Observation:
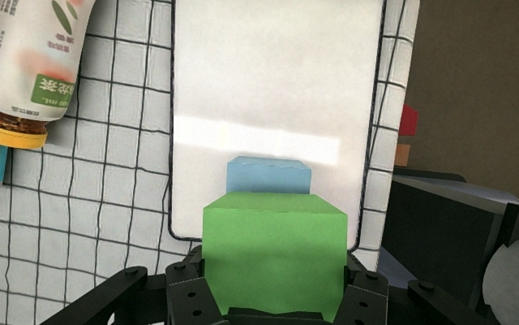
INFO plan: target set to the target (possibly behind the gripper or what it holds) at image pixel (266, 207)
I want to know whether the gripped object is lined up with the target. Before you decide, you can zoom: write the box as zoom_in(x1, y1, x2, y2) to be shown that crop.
zoom_in(150, 65, 410, 325)
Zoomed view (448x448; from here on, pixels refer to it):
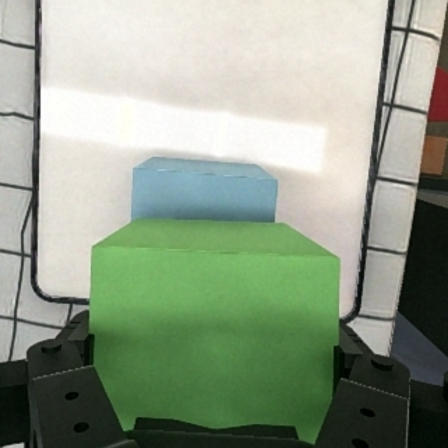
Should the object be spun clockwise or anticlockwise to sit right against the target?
clockwise
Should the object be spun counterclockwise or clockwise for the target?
Clockwise
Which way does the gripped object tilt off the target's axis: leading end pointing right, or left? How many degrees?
Right, 0.6°
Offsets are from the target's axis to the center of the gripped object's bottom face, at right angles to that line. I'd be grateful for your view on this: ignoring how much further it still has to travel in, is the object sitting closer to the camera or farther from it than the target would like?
farther
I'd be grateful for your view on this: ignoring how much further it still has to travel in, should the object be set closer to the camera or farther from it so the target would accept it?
closer
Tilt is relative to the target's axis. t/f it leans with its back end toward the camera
true
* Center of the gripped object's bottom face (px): (208, 293)
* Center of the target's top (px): (200, 245)
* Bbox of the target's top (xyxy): [123, 166, 281, 321]
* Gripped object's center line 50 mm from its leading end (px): (209, 341)
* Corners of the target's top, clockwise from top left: (132, 166), (281, 178), (266, 321), (123, 308)
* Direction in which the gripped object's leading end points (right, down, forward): [0.05, 0.02, 1.00]
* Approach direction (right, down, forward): [0.04, -0.11, 0.99]
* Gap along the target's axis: 5.3 mm
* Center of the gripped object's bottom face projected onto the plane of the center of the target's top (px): (208, 289)
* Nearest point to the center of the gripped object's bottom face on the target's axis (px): (200, 249)
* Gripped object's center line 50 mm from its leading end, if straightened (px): (211, 359)
